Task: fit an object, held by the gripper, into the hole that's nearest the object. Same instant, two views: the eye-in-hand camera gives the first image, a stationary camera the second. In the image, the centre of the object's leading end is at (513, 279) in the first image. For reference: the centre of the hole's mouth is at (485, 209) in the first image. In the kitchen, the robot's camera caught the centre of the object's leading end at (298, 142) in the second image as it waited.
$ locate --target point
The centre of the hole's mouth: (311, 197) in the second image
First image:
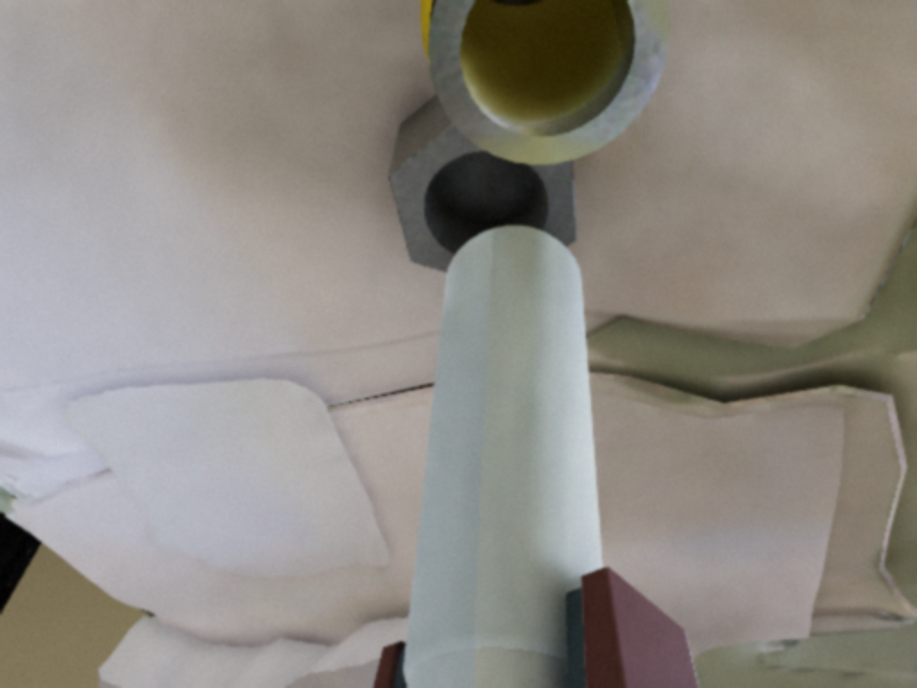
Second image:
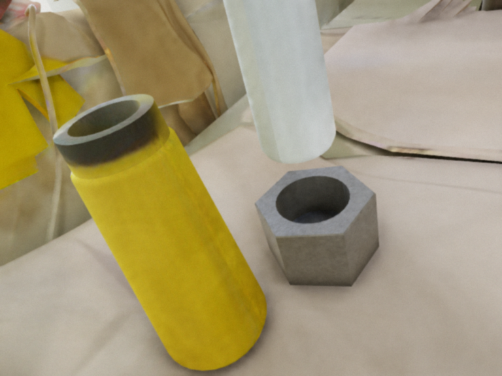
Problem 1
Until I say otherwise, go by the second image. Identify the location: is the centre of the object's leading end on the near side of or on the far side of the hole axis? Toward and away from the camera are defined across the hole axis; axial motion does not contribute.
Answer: Far side

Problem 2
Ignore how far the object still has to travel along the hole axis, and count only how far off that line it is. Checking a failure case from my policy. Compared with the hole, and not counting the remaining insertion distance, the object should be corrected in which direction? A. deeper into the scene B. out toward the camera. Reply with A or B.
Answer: B

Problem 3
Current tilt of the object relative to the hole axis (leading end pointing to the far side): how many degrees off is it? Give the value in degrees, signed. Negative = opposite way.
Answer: 4

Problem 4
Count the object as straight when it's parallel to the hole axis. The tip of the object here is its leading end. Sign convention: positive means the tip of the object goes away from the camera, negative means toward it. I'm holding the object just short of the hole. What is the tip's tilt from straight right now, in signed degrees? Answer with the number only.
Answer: 4

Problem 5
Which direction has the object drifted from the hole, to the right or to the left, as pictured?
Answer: It has drifted to the left.

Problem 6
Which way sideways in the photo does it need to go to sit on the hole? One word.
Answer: right

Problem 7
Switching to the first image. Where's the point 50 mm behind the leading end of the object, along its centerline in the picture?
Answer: (510, 409)

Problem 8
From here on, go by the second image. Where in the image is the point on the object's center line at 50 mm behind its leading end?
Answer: (276, 37)

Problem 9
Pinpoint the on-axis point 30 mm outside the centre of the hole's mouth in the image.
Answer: (301, 147)

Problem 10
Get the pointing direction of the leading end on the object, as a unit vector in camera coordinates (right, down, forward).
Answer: [0.26, 0.74, 0.62]

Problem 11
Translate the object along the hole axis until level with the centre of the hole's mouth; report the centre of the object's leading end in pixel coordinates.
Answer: (307, 187)

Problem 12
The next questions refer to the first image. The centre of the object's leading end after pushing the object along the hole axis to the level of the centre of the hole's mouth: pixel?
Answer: (510, 224)

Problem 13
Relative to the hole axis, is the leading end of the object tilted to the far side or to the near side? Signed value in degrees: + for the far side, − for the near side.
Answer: 3
